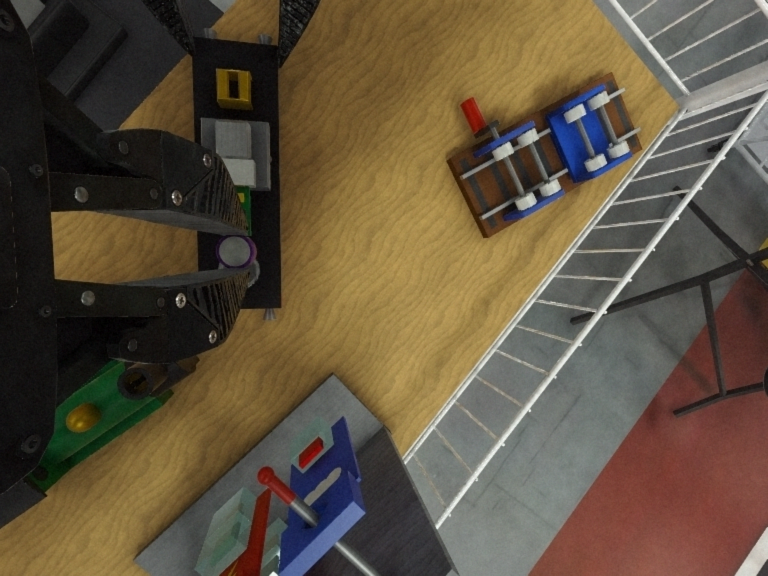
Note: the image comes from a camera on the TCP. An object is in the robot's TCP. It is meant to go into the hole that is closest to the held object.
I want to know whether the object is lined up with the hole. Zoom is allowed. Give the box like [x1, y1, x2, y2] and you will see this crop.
[180, 180, 310, 310]
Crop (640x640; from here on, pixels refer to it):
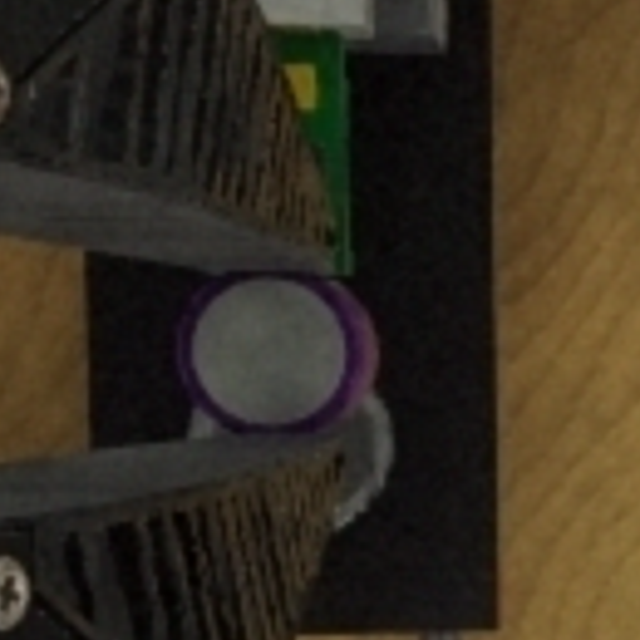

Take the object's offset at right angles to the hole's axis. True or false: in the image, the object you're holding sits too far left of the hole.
False

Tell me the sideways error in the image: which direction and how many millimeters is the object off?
Right, 5 mm

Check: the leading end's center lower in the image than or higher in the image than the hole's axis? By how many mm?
11 mm higher

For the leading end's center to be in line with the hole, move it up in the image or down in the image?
down

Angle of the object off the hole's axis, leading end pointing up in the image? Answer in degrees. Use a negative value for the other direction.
0

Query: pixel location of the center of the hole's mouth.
(289, 444)

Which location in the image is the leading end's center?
(289, 353)

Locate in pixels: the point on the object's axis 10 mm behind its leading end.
(269, 351)

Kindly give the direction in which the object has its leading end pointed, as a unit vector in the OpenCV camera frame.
[-0.16, -0.08, 0.98]

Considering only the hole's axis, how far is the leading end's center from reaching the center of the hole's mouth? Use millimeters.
Hard to tell from nearly end-on: probably 15 to 41 mm. A look from the side would help.

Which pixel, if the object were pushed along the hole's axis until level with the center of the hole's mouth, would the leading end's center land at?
(330, 356)

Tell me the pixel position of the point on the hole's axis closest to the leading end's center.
(242, 453)

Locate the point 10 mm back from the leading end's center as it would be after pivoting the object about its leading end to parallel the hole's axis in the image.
(274, 351)
